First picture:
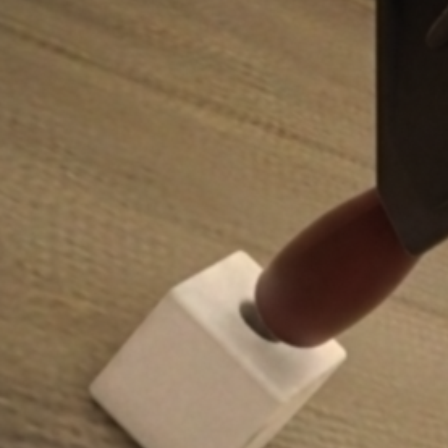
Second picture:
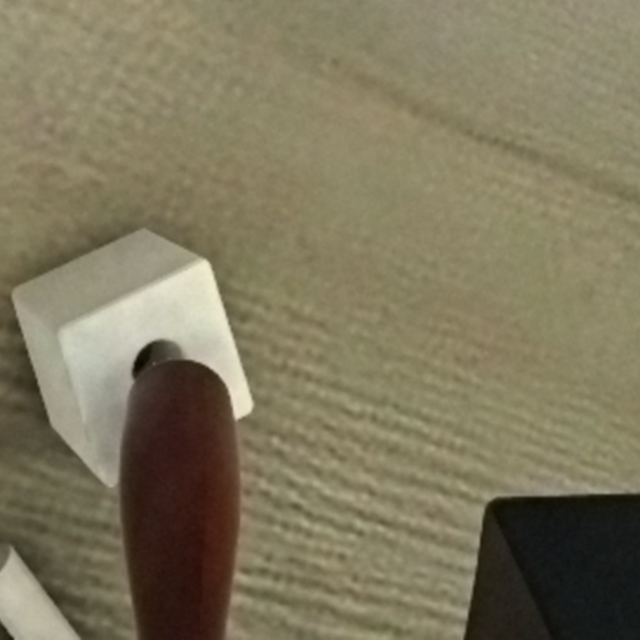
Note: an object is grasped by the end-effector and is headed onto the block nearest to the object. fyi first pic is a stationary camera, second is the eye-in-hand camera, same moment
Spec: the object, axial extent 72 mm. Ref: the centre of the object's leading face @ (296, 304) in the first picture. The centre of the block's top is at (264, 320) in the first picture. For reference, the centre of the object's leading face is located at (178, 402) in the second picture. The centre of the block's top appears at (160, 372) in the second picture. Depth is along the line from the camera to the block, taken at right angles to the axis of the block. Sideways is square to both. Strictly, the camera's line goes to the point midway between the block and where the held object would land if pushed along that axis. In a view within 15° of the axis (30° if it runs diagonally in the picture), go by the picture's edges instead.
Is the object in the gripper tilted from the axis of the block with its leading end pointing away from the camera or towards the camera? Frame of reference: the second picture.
Away

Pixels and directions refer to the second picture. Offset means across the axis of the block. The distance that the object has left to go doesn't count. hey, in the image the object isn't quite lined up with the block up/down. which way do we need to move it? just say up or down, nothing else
up

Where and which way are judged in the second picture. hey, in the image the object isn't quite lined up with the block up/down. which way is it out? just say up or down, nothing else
down

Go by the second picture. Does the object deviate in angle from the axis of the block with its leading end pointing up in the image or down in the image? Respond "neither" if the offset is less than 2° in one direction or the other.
Up

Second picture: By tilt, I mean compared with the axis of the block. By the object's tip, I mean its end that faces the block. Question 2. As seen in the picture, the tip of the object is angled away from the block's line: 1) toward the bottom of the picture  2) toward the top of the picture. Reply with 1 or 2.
2
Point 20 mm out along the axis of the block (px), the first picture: (330, 245)
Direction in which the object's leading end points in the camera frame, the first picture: [-0.50, 0.37, 0.79]
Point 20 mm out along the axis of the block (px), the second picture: (214, 413)
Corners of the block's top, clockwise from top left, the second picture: (57, 330), (210, 256), (257, 411), (108, 494)
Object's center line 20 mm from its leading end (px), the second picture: (182, 491)
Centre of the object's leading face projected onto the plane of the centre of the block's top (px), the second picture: (160, 388)
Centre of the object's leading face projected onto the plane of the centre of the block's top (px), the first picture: (272, 331)
